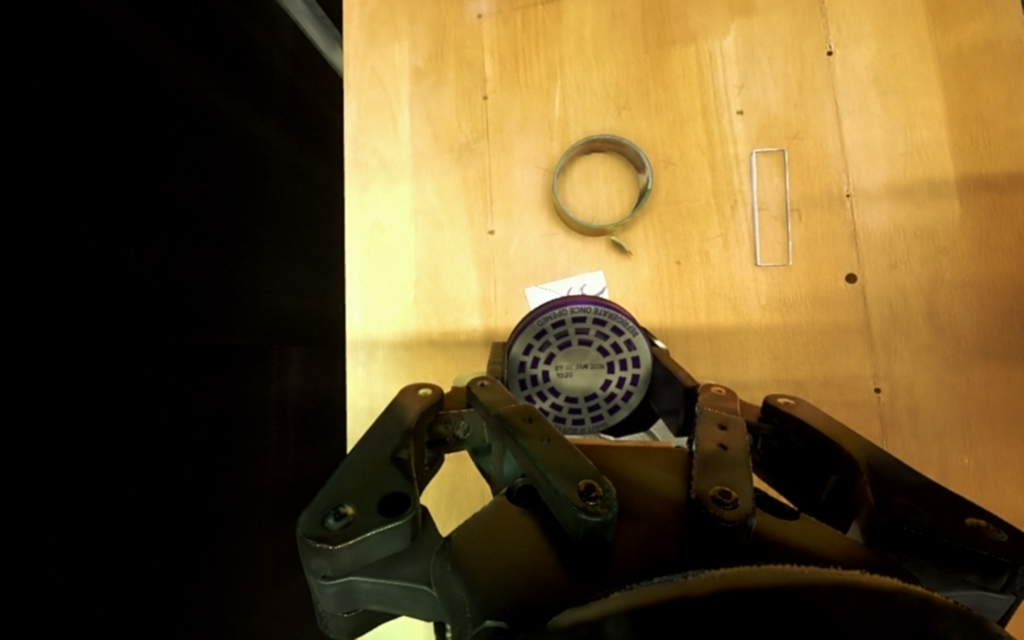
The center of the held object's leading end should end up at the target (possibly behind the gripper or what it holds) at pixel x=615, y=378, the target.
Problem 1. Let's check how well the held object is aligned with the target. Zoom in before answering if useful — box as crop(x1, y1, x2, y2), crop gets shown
crop(390, 230, 700, 540)
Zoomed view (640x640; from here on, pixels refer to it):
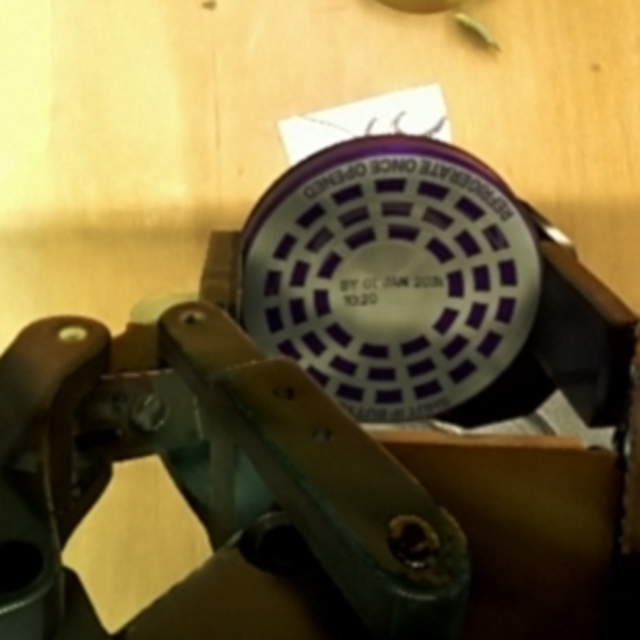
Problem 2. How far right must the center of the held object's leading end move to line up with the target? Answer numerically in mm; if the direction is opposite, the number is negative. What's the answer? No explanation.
21.0
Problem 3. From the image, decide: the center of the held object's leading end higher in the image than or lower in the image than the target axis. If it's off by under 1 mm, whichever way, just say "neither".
higher
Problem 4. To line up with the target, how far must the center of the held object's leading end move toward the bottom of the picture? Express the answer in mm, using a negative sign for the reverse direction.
7.9
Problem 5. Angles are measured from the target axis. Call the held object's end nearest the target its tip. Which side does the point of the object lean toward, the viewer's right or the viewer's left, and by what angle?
The viewer's left, 7°
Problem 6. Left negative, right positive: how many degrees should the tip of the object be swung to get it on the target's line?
7°
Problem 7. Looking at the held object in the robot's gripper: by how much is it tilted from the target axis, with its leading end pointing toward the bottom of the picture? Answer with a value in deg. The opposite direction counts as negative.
-24
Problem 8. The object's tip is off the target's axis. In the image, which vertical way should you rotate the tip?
Down
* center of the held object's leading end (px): (382, 277)
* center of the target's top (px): (466, 305)
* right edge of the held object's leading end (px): (534, 269)
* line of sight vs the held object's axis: 28°
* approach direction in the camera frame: [0.14, 0.08, 0.99]
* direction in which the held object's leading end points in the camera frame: [0.00, -0.34, 0.94]
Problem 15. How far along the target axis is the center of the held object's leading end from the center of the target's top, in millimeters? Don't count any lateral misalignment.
Hard to tell when looking along the axis: probably 9 to 30 mm. A side view would help.
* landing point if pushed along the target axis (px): (379, 273)
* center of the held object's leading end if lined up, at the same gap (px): (482, 314)
